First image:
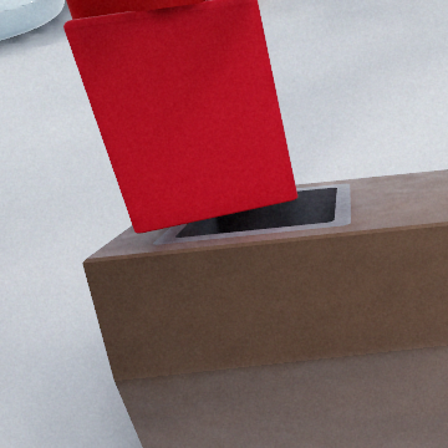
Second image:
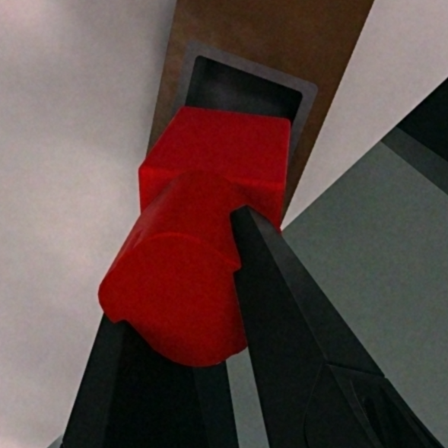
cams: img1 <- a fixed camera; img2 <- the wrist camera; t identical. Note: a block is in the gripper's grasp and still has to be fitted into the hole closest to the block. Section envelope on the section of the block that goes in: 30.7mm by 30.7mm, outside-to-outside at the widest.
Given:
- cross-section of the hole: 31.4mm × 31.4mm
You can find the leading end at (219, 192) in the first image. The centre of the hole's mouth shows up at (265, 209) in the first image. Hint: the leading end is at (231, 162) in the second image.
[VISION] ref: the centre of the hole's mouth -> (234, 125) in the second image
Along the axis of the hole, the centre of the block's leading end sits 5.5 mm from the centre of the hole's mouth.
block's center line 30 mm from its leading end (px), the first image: (180, 46)
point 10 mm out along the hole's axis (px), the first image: (259, 165)
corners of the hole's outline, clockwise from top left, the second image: (196, 53), (304, 93), (267, 190), (173, 154)
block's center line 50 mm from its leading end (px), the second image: (194, 276)
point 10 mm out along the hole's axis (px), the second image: (225, 136)
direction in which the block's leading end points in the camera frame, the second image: [0.13, -0.55, 0.83]
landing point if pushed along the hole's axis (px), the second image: (235, 155)
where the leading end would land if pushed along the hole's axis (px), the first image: (223, 216)

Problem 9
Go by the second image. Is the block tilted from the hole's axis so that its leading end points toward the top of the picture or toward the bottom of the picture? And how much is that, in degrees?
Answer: up, 5°

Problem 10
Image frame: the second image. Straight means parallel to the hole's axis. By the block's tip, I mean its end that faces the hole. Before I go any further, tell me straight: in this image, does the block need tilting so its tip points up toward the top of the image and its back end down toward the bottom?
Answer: No

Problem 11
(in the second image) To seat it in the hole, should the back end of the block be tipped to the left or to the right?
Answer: left

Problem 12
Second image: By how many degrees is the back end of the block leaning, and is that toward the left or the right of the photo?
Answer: 6°, toward the right.

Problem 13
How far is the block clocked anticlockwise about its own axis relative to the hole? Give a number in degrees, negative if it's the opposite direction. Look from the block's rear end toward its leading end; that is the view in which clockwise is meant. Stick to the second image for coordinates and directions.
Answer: +12

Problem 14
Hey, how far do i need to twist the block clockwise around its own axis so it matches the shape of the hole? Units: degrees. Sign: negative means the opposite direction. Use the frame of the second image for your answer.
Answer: +12

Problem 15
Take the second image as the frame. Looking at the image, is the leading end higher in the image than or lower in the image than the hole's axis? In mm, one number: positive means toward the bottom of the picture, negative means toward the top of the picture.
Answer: +9.2

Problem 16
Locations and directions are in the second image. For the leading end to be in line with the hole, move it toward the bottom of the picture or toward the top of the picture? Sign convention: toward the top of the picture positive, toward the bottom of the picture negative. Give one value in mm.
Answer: +9.2

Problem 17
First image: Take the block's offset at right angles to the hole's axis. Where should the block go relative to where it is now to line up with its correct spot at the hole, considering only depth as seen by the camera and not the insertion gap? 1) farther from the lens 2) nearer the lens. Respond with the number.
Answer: 1

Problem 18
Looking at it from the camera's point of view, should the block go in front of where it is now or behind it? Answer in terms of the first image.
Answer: behind

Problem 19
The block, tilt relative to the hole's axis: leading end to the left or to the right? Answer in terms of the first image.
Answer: right
